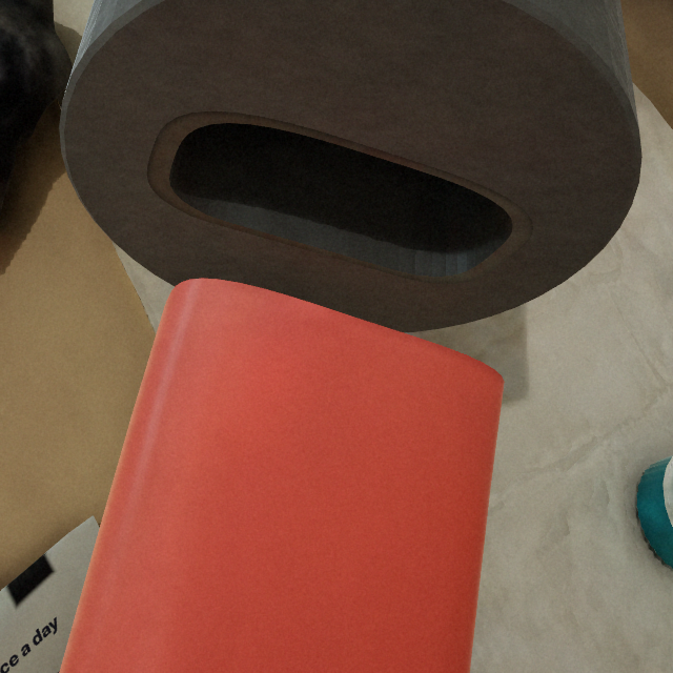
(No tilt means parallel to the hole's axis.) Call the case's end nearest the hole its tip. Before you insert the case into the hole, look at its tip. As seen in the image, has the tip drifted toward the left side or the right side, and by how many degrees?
The right side, 6 degrees
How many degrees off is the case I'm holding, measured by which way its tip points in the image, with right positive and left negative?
6°
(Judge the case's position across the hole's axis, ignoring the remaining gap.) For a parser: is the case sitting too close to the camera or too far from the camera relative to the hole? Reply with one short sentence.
It is too far from the camera.
